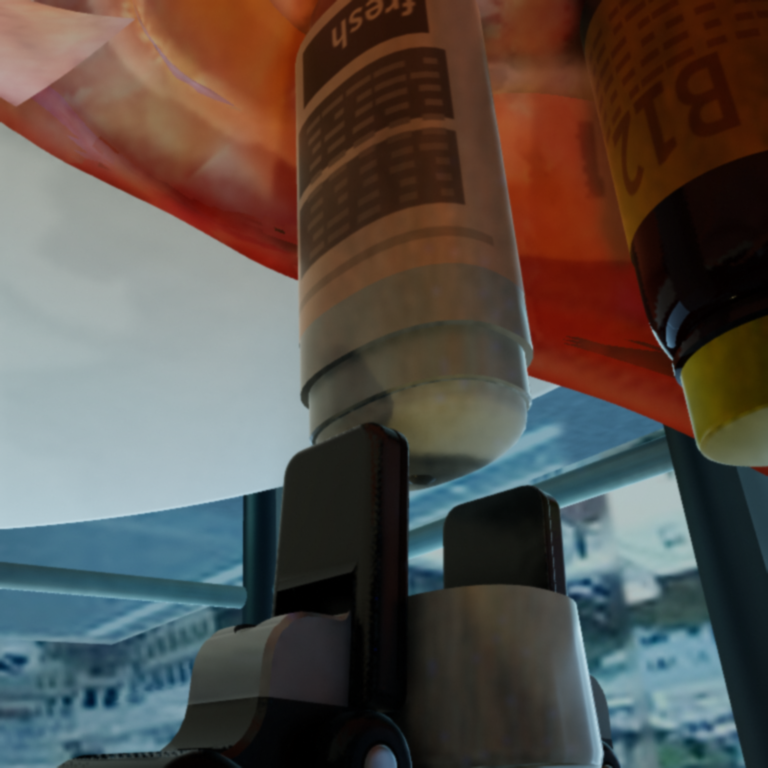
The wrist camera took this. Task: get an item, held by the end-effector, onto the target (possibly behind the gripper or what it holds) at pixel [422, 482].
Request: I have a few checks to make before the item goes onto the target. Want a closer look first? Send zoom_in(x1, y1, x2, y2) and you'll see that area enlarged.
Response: zoom_in(170, 338, 600, 768)
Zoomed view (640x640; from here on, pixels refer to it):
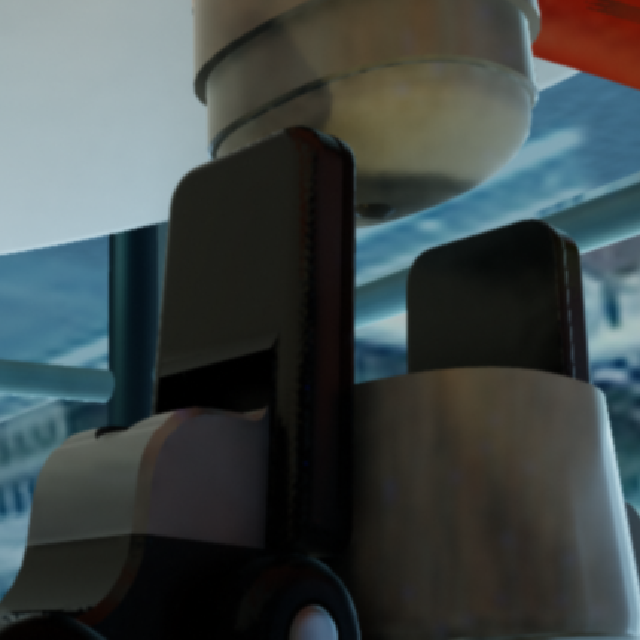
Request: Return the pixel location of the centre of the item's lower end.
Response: (389,431)
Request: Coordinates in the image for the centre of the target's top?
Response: (375,215)
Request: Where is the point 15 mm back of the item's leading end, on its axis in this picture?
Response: (403,594)
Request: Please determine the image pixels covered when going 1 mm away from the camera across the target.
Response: 2.8
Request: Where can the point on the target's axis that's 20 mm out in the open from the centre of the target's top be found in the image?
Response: (392,398)
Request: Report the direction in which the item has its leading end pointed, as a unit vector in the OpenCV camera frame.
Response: [-0.06, -0.86, 0.51]
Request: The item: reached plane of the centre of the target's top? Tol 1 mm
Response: no
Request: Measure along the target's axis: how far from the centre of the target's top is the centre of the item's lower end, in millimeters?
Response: 23.8 mm
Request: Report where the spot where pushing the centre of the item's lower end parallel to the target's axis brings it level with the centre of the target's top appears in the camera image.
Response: (369,204)
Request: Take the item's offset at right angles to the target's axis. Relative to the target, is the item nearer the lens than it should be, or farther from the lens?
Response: Nearer
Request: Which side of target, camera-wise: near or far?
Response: Near.
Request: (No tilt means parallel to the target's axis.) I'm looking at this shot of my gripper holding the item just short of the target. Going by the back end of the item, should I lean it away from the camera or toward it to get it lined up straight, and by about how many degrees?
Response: Away from the camera, 5°
